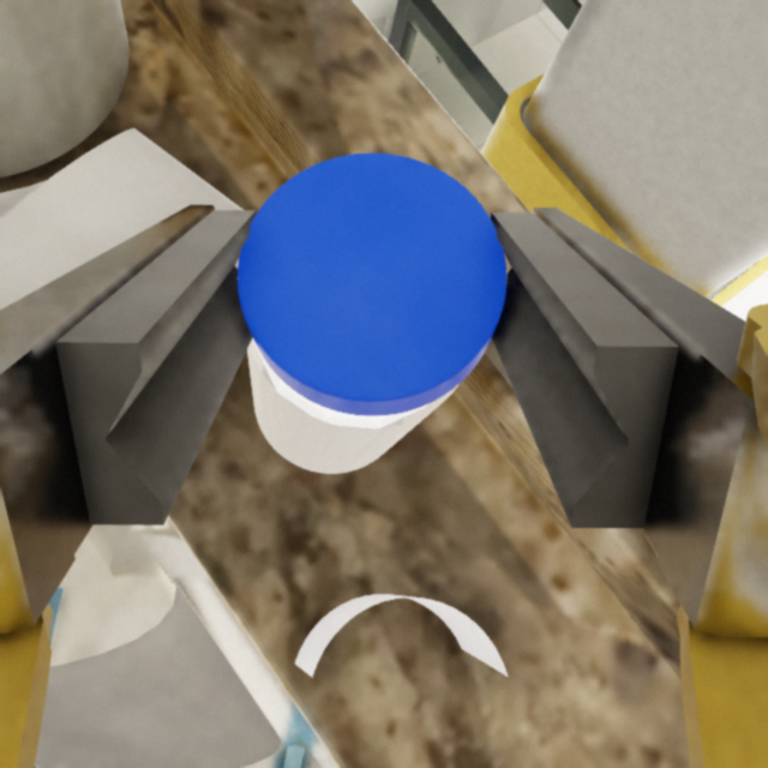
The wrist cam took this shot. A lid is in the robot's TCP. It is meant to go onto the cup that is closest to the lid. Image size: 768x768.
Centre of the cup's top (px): [362, 318]
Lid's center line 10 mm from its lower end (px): [372, 270]
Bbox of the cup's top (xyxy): [256, 226, 461, 419]
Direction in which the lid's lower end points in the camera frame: [-0.01, 0.27, 0.96]
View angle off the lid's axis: 23°
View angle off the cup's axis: 25°
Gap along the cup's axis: 5.8 mm
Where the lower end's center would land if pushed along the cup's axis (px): [367, 306]
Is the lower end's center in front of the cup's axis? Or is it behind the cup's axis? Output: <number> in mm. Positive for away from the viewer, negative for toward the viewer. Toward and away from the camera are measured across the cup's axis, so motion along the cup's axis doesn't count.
+2.8
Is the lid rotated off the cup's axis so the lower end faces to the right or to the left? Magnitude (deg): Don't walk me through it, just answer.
Right, 9°
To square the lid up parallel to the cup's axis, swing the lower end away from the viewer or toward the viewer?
Toward
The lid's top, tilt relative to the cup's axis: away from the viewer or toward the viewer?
Toward
